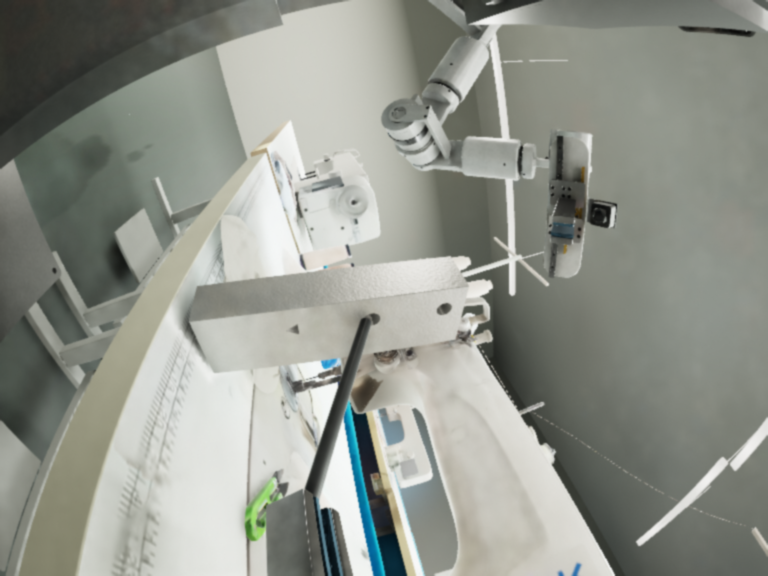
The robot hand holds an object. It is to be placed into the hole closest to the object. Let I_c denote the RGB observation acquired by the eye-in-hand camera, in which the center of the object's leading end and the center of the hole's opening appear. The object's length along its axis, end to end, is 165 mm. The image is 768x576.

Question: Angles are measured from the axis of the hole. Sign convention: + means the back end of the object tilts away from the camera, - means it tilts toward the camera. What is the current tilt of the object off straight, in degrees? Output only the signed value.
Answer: -11
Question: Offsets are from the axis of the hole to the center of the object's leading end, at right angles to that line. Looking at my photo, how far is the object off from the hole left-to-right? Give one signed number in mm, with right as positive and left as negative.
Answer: -3.9 mm
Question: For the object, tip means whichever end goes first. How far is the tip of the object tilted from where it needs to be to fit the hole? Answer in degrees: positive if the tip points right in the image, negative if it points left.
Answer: +21°
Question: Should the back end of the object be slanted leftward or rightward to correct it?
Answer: It should be slanted rightward.
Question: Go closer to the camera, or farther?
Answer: Farther.
